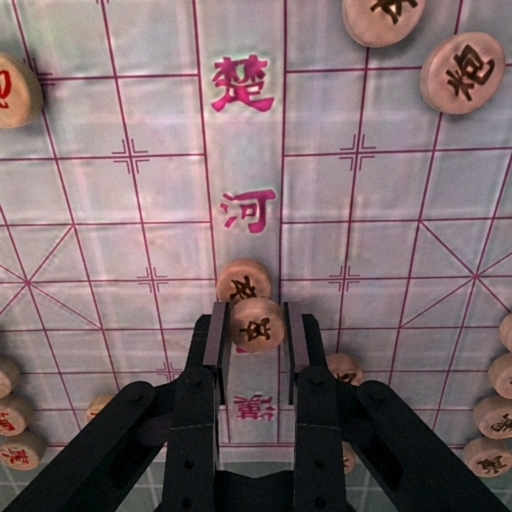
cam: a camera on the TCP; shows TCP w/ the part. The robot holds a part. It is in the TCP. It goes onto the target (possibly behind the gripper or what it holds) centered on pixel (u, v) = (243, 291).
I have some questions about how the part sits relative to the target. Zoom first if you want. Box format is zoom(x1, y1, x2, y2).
zoom(170, 250, 300, 380)
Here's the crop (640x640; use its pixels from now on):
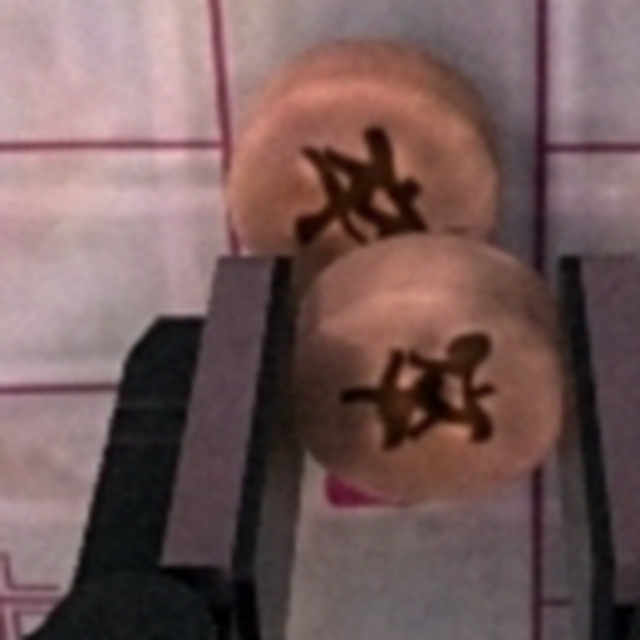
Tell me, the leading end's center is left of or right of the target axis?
Right
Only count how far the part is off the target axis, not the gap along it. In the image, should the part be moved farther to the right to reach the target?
No
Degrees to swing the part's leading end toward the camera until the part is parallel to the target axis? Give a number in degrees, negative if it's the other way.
-5
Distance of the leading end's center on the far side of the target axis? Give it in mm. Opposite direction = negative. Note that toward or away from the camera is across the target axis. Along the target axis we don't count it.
11.3
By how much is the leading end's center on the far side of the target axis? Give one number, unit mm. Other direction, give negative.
11.3
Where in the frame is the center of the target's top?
[363, 205]
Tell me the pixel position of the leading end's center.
[429, 333]
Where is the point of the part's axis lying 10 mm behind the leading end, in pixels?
[428, 410]
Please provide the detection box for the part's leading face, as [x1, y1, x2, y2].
[293, 225, 565, 432]
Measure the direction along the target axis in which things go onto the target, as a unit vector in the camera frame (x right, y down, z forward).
[0.02, -0.45, 0.89]
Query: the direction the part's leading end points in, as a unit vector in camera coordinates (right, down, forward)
[0.01, -0.53, 0.85]
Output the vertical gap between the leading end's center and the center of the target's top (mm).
3.0 mm
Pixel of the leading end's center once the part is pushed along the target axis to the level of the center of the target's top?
[430, 313]
